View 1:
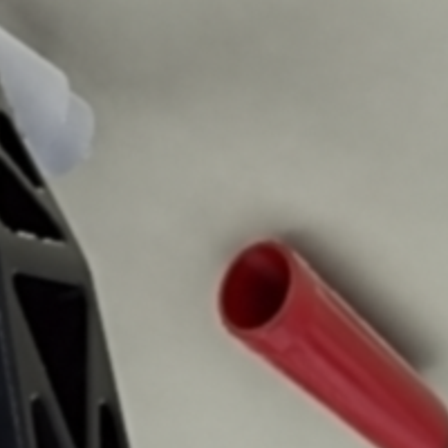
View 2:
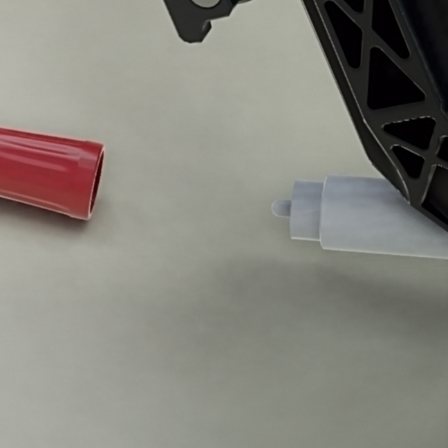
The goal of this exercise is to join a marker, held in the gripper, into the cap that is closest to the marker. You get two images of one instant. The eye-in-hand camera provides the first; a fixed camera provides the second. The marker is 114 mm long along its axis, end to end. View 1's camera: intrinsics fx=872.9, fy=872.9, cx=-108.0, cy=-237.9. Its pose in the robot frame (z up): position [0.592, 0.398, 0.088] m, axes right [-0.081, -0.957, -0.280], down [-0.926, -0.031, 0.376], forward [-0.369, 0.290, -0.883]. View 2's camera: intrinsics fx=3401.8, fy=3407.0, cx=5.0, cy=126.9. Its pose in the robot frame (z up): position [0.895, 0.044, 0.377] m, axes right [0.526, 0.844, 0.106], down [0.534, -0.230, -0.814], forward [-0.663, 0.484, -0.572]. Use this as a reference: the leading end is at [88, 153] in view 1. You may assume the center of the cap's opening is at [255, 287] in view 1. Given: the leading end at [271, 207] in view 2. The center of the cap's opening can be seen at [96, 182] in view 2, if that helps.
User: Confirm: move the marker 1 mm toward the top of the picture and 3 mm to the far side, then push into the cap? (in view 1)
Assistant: No. Tilt the marker's rear end 5° toward the top of the picture and 8° to the far side, pivoting on its leading end. Then make that move, and guide it straight in.
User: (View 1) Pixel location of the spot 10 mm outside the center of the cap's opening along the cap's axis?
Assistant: [207, 244]
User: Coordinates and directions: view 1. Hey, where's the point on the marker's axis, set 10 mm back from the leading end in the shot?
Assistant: [37, 118]
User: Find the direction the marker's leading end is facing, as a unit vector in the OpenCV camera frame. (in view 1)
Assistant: [0.77, 0.60, 0.20]
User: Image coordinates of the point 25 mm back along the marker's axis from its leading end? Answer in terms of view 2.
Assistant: [399, 217]
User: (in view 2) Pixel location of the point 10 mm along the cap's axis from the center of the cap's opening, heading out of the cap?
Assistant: [146, 192]
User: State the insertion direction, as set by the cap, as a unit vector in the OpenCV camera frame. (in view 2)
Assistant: [-0.97, -0.20, 0.11]
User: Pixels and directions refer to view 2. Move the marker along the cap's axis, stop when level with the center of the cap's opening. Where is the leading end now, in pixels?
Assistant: [98, 170]
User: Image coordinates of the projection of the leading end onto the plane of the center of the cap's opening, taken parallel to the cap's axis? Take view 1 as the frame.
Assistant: [261, 305]
